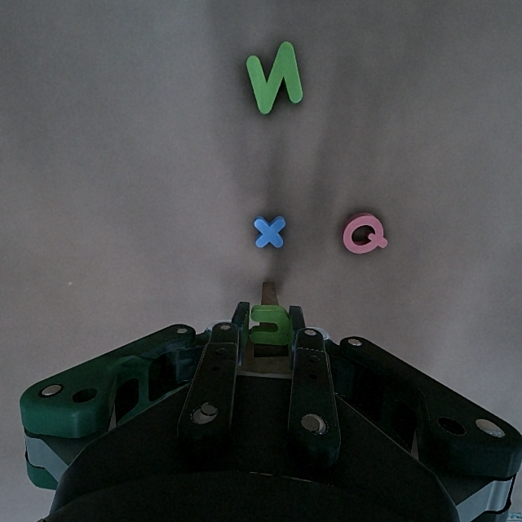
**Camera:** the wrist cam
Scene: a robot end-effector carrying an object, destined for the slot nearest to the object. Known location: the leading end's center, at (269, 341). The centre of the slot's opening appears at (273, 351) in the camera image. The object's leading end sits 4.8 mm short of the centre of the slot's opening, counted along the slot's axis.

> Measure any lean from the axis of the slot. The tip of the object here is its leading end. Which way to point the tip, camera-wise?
Away from the camera.

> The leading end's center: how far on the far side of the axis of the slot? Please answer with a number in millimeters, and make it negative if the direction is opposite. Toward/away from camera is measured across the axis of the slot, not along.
3.2

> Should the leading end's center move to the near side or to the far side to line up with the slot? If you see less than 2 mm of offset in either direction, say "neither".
near side

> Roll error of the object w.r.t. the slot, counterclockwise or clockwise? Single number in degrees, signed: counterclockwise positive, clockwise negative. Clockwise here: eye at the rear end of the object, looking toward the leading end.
-3
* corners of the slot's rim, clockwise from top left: (253, 346), (292, 345), (293, 356), (252, 357)
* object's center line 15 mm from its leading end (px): (270, 320)
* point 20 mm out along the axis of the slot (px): (272, 326)
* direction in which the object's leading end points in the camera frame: [0.00, 0.97, 0.23]
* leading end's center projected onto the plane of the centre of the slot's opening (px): (270, 347)
